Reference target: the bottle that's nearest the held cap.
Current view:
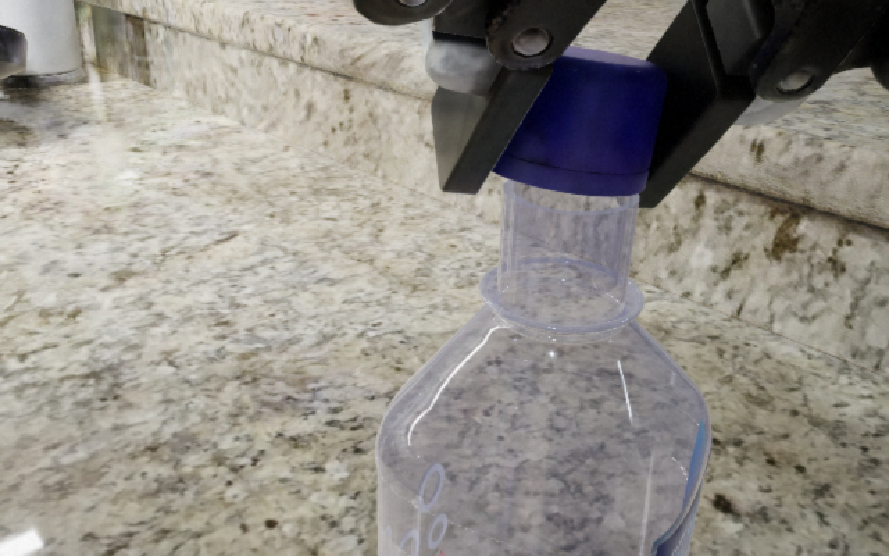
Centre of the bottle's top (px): (570,191)
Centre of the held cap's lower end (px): (561,173)
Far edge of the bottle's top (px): (572,170)
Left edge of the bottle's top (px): (502,185)
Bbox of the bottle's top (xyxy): [503, 170, 639, 214]
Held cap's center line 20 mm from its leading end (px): (582,64)
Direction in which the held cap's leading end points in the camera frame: [-0.14, 0.93, 0.35]
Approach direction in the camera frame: [-0.03, 0.90, 0.42]
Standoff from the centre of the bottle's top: 2.8 mm
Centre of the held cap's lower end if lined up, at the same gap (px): (572,176)
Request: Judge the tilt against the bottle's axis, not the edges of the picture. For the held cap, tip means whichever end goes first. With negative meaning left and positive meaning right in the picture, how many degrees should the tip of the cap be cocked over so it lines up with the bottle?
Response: 6°
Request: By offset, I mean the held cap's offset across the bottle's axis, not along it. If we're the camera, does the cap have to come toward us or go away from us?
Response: toward us
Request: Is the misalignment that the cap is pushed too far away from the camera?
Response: Yes
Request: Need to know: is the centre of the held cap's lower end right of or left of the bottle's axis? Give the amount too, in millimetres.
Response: Left, 2.1 mm
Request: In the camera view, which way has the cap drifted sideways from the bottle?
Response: To the left
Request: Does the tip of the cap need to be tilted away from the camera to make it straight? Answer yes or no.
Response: yes
